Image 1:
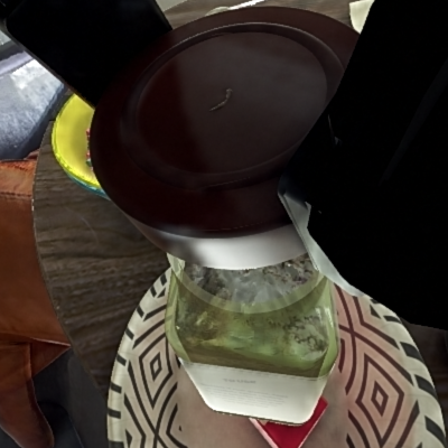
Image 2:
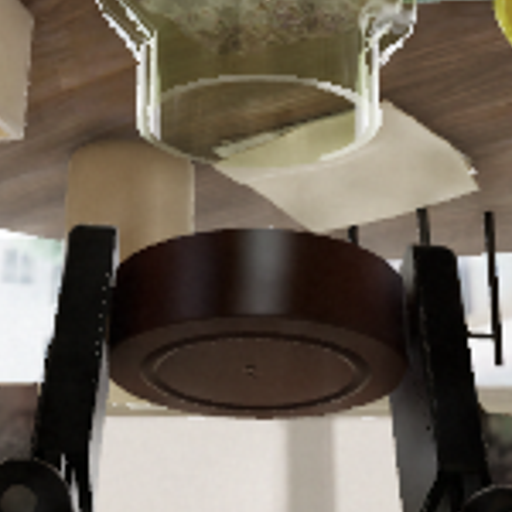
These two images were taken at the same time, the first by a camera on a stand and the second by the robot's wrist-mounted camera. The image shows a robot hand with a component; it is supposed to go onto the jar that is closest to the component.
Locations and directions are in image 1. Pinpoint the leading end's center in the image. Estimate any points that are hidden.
(238, 141)
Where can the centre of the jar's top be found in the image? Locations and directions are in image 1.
(245, 226)
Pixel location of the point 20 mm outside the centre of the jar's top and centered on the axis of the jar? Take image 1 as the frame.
(240, 169)
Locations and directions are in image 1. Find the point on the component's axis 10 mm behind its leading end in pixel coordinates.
(228, 103)
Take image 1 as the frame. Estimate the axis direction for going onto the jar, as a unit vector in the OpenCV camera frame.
[0.15, 0.72, 0.68]
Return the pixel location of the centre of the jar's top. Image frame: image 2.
(257, 126)
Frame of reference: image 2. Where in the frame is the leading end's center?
(255, 295)
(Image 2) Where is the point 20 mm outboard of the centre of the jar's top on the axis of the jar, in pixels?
(257, 247)
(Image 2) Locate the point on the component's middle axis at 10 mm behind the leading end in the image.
(254, 358)
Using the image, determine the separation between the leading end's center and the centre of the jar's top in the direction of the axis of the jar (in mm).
27.6 mm
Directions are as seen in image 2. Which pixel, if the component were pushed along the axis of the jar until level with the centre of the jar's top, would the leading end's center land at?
(256, 126)
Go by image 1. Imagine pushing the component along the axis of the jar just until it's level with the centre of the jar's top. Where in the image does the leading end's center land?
(246, 227)
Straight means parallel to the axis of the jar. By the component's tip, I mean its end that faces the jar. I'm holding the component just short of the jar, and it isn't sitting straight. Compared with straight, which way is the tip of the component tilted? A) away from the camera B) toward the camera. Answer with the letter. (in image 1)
A
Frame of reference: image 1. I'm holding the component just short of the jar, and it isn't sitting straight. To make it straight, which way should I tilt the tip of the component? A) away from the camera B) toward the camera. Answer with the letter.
B
